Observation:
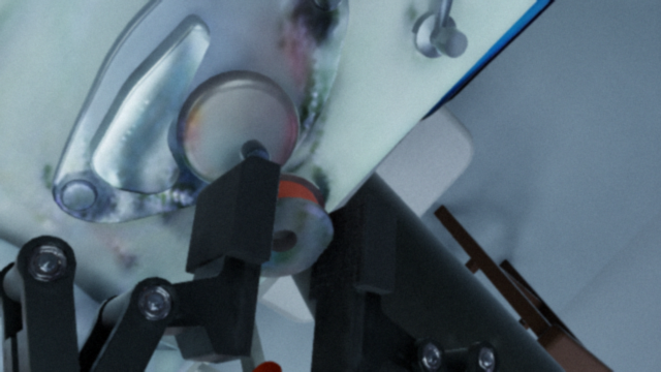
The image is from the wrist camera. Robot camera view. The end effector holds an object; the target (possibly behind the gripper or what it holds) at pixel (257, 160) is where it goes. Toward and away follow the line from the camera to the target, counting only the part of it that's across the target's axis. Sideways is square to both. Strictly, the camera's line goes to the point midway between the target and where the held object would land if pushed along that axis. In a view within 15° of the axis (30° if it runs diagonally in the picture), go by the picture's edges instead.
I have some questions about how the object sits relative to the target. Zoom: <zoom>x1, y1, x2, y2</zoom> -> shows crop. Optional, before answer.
<zoom>200, 120, 360, 280</zoom>
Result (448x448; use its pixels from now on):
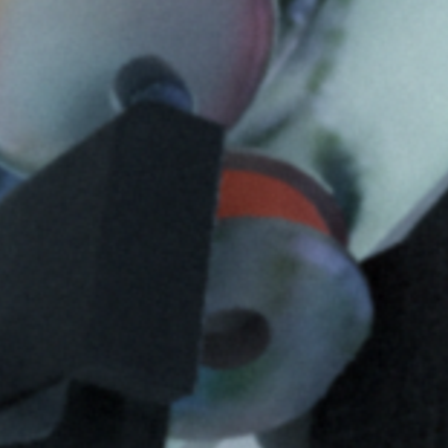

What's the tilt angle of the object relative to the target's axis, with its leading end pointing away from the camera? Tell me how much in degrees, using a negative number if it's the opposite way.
-7.5

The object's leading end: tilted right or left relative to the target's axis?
right

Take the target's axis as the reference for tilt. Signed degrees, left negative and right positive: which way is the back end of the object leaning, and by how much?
-11.0°

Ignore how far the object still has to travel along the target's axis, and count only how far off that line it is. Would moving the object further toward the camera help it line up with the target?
Yes
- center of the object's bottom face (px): [206, 257]
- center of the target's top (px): [160, 112]
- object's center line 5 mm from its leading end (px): [217, 302]
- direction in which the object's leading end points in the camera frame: [-0.22, -0.63, 0.75]
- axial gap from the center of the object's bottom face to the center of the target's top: 5.2 mm
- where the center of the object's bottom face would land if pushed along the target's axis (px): [188, 224]
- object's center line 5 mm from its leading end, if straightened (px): [225, 290]
